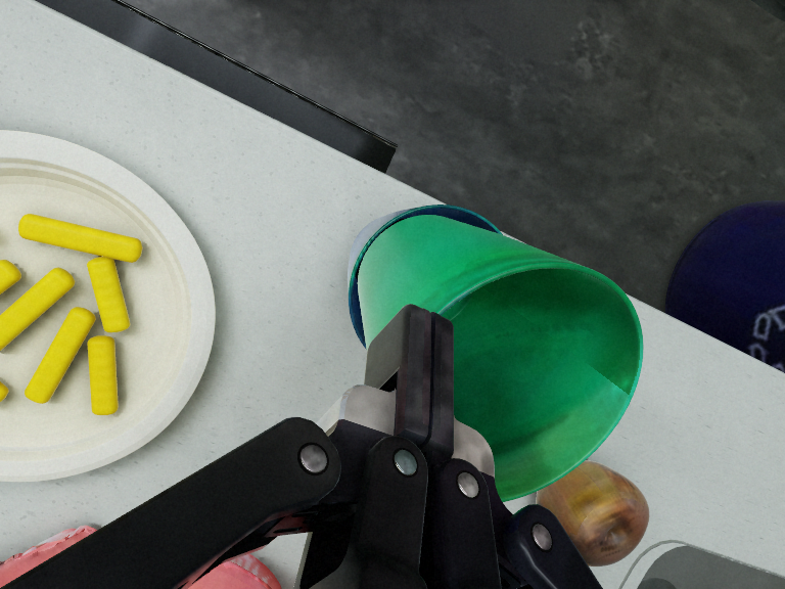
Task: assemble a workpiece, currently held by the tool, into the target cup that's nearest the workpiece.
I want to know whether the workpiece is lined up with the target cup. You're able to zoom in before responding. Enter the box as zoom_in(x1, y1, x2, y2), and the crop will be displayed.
zoom_in(230, 0, 670, 440)
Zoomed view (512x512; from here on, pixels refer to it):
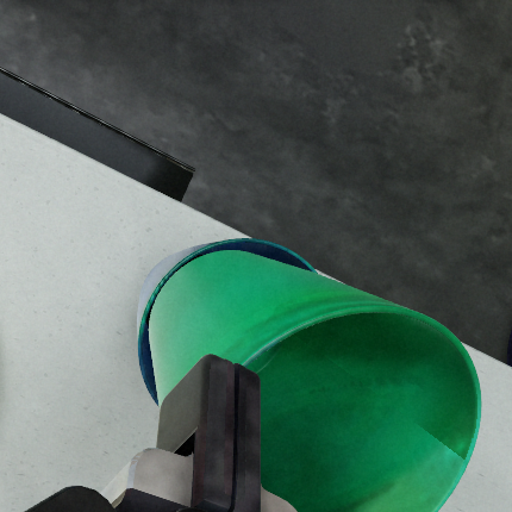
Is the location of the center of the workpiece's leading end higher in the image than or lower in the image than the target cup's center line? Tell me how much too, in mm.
13.7 mm higher
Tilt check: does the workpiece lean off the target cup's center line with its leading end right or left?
left
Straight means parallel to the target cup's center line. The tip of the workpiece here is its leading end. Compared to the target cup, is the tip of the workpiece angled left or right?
Left.
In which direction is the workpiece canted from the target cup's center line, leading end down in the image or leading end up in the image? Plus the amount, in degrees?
11 deg up
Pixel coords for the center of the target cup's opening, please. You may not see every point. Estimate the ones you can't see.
[241, 343]
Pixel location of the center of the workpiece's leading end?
[221, 322]
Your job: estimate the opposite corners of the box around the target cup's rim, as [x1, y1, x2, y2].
[142, 242, 334, 437]
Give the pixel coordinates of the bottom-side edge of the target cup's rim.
[239, 437]
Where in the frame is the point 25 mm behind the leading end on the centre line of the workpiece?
[248, 354]
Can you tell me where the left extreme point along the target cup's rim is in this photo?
[141, 349]
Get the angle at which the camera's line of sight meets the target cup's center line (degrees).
23
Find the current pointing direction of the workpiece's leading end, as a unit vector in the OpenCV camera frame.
[-0.30, -0.42, 0.86]
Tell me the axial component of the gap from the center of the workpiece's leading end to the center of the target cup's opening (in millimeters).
21.7
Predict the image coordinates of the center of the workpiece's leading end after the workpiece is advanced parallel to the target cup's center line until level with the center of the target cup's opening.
[205, 309]
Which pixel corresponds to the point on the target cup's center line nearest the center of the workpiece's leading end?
[260, 358]
